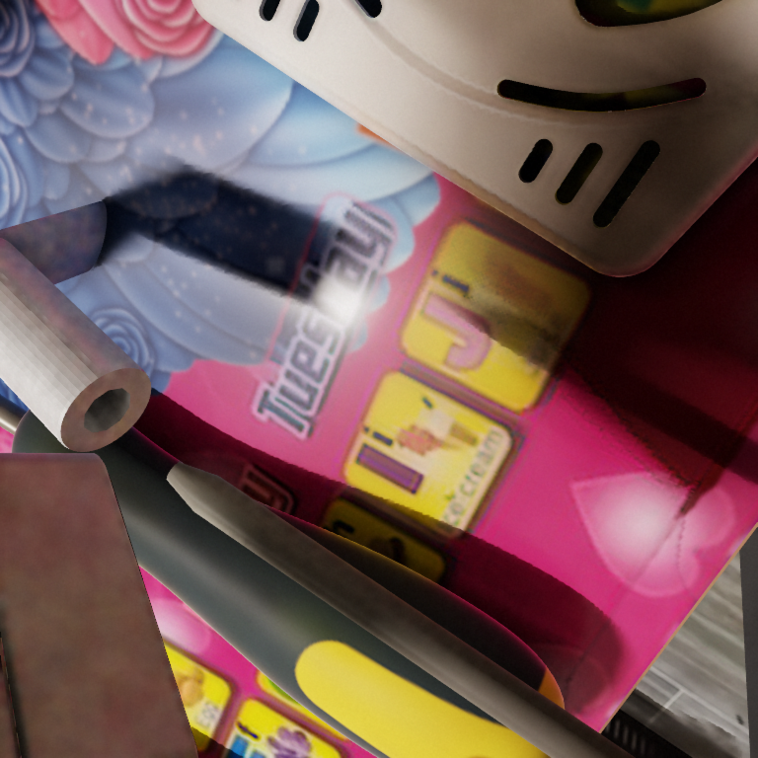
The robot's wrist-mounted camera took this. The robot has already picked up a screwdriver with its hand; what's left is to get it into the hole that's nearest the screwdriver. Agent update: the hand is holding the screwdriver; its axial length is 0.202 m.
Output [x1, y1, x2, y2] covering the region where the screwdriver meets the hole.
[0, 310, 330, 640]
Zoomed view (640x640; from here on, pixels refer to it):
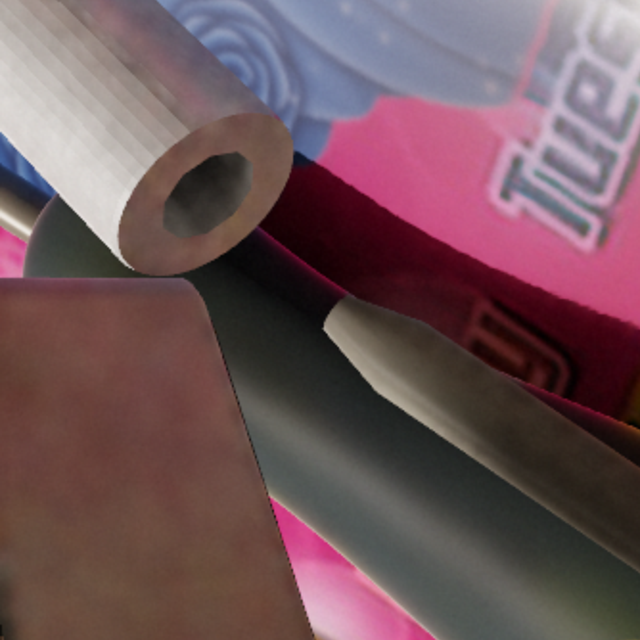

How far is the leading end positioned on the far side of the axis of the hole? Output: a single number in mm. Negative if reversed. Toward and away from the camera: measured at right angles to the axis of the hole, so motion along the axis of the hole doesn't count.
-4

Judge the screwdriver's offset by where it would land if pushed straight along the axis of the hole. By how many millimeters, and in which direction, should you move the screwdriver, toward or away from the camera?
4 mm away from the camera

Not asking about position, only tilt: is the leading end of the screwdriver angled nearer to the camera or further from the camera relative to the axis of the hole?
nearer

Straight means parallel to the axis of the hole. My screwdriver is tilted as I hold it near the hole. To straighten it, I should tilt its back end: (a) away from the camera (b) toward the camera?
b

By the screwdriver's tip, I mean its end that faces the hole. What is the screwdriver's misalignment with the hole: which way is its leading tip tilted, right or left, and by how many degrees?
Left, 10.1 degrees
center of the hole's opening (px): x=208, y=195
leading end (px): x=336, y=312
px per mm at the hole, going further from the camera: 7.1
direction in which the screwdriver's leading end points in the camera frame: [-0.83, -0.53, 0.15]
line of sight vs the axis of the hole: 55.6°

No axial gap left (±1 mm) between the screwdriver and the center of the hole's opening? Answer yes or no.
no
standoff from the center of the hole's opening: 18 mm
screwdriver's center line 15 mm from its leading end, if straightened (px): x=467, y=444
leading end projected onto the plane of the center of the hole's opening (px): x=195, y=170
